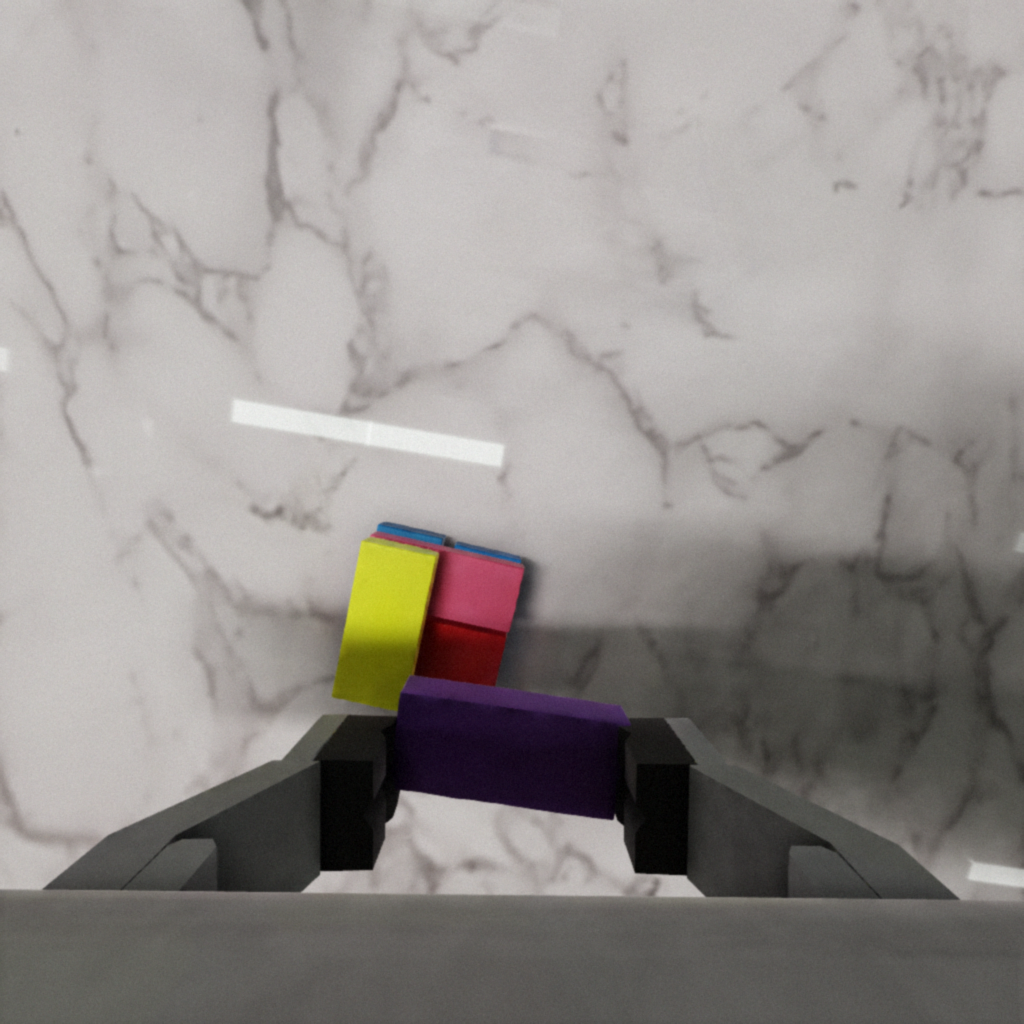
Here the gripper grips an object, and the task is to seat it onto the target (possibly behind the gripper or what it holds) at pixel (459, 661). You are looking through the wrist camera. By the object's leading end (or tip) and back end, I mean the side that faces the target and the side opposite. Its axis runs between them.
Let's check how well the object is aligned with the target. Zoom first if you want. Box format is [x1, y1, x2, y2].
[330, 510, 670, 850]
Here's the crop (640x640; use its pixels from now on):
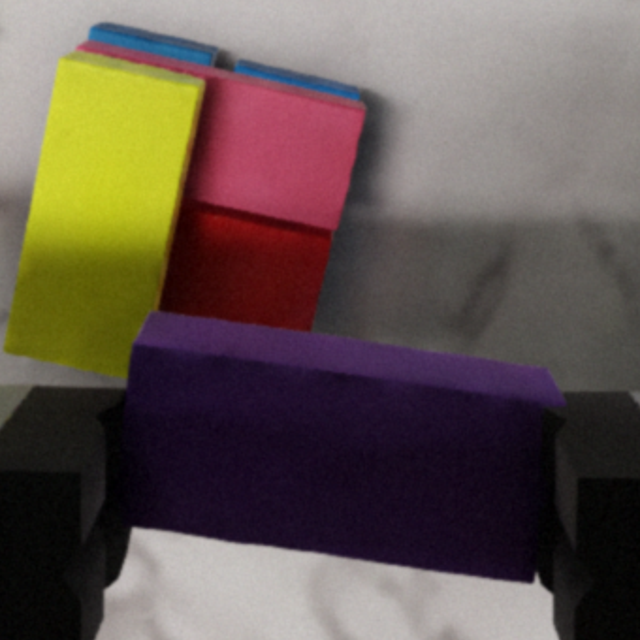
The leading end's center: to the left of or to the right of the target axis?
right
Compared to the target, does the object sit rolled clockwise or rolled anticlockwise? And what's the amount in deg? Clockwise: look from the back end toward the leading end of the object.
anticlockwise, 4°
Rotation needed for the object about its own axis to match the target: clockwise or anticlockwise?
clockwise
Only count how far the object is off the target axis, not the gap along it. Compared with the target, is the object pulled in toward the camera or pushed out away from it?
Pulled in
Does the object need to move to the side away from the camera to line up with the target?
Yes
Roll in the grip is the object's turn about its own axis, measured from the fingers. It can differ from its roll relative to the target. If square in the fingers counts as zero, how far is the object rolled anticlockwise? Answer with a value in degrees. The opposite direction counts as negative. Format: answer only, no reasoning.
-8
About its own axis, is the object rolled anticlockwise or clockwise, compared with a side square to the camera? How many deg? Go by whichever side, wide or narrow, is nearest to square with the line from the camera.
clockwise, 8°
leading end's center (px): [336, 422]
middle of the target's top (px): [243, 285]
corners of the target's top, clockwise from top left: [179, 205], [334, 239], [305, 363], [152, 331]
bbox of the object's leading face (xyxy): [125, 308, 550, 533]
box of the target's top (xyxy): [152, 205, 334, 363]
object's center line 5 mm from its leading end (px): [336, 453]
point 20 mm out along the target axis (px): [224, 360]
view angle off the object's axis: 34°
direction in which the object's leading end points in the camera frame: [0.00, -0.10, 0.99]
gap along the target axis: 32.5 mm
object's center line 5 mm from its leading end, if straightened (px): [336, 453]
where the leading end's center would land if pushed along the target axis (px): [335, 283]
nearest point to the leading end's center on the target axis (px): [208, 425]
